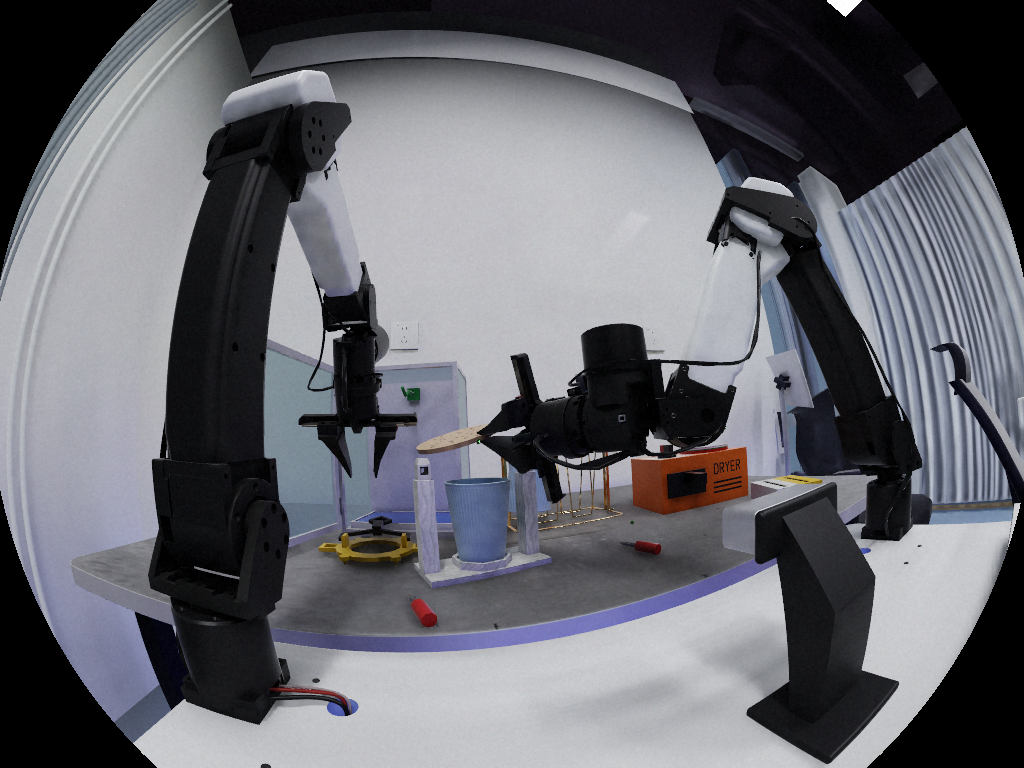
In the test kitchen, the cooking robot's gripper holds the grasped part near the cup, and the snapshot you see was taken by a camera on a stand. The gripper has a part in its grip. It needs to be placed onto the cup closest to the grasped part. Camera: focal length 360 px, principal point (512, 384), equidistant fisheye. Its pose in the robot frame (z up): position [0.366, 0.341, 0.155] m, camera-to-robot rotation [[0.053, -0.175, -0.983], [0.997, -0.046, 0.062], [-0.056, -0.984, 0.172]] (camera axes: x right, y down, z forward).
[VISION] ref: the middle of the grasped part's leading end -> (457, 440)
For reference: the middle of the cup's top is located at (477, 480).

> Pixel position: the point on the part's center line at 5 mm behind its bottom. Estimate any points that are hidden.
(456, 436)
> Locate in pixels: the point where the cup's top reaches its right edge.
(510, 478)
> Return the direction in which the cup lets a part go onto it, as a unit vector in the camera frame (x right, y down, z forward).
[0.06, 0.98, -0.17]
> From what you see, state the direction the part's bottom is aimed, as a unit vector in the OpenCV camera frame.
[0.26, 0.96, 0.05]
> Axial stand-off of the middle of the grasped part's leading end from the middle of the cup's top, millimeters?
52 mm
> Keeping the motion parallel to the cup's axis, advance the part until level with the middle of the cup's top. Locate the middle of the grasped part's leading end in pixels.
(459, 479)
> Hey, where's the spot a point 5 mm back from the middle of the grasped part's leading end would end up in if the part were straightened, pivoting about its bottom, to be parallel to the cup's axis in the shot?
(457, 436)
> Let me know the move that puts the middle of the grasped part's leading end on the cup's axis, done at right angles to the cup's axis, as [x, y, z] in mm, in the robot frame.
[30.4, 24.3, 0.0]
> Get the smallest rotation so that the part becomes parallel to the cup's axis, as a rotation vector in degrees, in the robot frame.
[-13, -12, 0]
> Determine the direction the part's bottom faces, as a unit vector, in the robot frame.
[-0.20, 0.22, -0.95]
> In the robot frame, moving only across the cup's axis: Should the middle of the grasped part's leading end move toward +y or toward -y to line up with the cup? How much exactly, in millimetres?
+y, 24 mm
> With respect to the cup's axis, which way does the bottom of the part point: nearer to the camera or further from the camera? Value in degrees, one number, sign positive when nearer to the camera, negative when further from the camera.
-11
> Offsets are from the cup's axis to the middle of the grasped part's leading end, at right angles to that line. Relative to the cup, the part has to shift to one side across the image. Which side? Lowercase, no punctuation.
right
